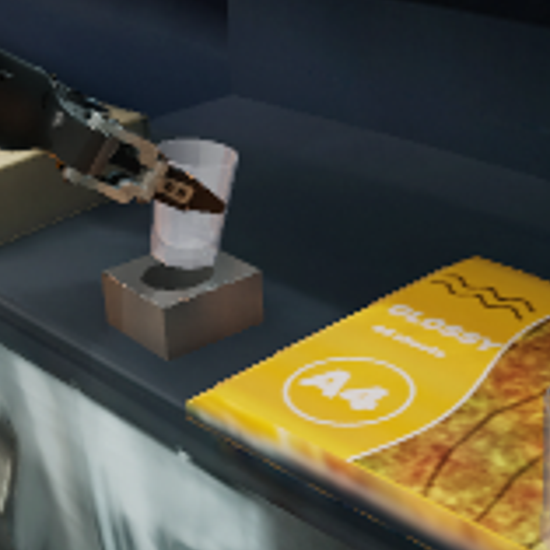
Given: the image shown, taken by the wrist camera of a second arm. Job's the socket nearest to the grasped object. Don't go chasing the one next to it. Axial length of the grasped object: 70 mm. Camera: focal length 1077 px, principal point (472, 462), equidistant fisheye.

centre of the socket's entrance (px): (177, 274)
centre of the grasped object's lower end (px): (184, 255)
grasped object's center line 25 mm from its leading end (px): (188, 219)
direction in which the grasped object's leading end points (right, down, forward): [-0.22, 0.81, 0.55]
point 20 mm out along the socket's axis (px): (175, 244)
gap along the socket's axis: 3 mm
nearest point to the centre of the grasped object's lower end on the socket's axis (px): (177, 269)
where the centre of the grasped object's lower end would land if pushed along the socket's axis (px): (184, 260)
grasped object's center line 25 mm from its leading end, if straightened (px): (181, 219)
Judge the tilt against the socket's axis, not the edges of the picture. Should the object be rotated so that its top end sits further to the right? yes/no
no
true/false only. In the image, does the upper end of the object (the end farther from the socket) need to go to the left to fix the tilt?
true
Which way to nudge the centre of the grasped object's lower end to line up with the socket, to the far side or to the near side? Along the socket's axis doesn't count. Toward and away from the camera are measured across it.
near side
